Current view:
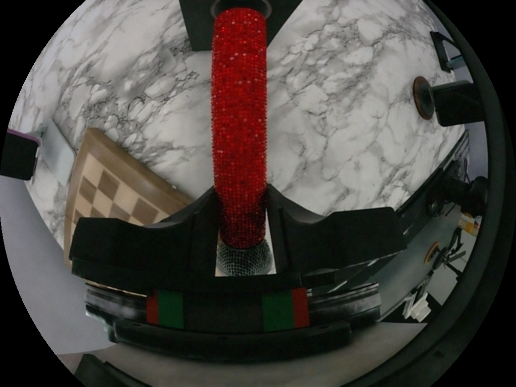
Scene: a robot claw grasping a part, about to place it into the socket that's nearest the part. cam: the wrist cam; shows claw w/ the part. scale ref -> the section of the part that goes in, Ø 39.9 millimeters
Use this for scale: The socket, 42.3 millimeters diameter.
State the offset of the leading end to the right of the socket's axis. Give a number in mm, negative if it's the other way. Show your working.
Leading end at [240, 20], socket at [240, 10]
Gap along the axis ≈ 9.0 mm
Pushed straight in, it lands at [240, 12]
Its miss has a component of 0.4 px left
Scale that way ≈ 1.29 px/mm
Offset = 0.4 / 1.29 = 0.3 mm
Answer: -0.3
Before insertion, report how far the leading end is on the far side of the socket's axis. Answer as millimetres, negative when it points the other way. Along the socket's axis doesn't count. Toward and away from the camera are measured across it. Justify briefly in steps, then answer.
Leading end at [240, 20], socket at [240, 10]
Gap along the axis ≈ 9.0 mm
Pushed straight in, it lands at [240, 12]
Its miss has a component of 1.4 px to the far side
Scale that way ≈ 0.68 px/mm
Offset = 1.4 / 0.68 = 2.1 mm
Answer: 2.1
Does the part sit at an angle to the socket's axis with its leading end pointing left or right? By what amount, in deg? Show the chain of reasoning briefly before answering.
Leading end at [240, 20]
50 mm back along its center line: [239, 73]
If it were straight, that would be at [238, 73]
The difference has a component of 0.5 px right
At about 1.4 px/mm, that's 0.5 / 1.4 = 0.4 mm
Its rear end leans asin(0.4 / 50) = 0° that way
Answer: 0 degrees
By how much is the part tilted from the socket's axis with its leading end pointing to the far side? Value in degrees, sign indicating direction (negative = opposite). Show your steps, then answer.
If it were straight, the part would be seen about 54° from end-on
It's seen about 54° from end-on
Its rear end leans 54 - 54 = 0°
Answer: 0
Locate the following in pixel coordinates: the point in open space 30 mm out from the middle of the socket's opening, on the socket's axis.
[239, 39]
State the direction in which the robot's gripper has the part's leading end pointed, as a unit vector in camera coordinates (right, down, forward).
[0.00, -0.94, -0.34]
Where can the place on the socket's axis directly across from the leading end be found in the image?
[240, 18]
